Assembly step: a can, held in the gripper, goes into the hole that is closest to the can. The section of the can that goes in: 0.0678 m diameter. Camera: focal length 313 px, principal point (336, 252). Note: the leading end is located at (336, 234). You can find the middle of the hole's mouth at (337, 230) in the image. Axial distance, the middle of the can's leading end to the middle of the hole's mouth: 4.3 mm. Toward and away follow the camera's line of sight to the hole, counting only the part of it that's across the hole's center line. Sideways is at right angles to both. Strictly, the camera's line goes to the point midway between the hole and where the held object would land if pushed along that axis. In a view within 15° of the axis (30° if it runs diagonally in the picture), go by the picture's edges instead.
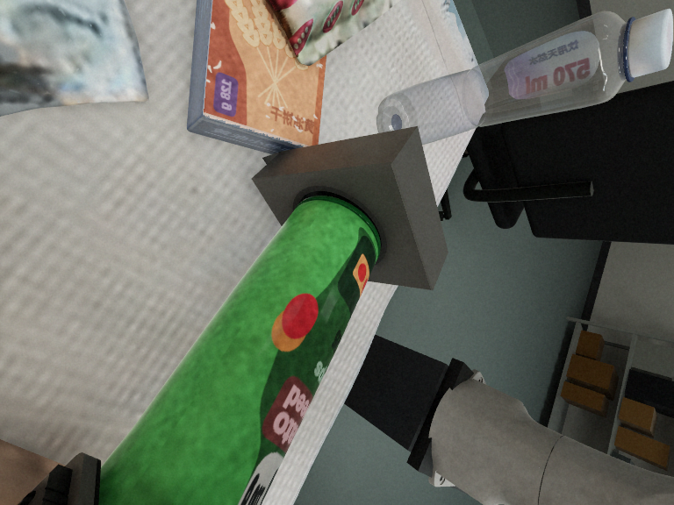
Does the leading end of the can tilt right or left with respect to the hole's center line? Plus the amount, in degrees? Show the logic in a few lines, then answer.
Leading end at (336, 234)
50 mm back along its center line: (303, 288)
If it were straight, that would be at (298, 288)
The difference has a component of 4.4 px right
At about 1.63 px/mm, that's 4.4 / 1.63 = 2.7 mm
Its back end leans asin(2.7 / 50) = 3° that way, so its leading end points left
Answer: Left, 3°
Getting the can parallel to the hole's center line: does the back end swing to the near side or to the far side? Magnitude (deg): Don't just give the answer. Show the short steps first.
Leading end at (336, 234)
50 mm back along its center line: (303, 288)
If it were straight, that would be at (298, 288)
The difference has a component of 2.1 px to the near side
At about 0.67 px/mm, that's 2.1 / 0.67 = 3.1 mm
Its back end leans asin(3.1 / 50) = 4° that way, so its leading end points to the far side
Answer: Far side, 4°
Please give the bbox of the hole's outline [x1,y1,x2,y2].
[297, 190, 381, 264]
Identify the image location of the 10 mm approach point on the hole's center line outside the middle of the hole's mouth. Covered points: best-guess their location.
(330, 240)
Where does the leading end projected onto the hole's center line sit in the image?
(334, 234)
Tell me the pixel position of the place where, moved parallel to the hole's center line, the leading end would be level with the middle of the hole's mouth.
(339, 230)
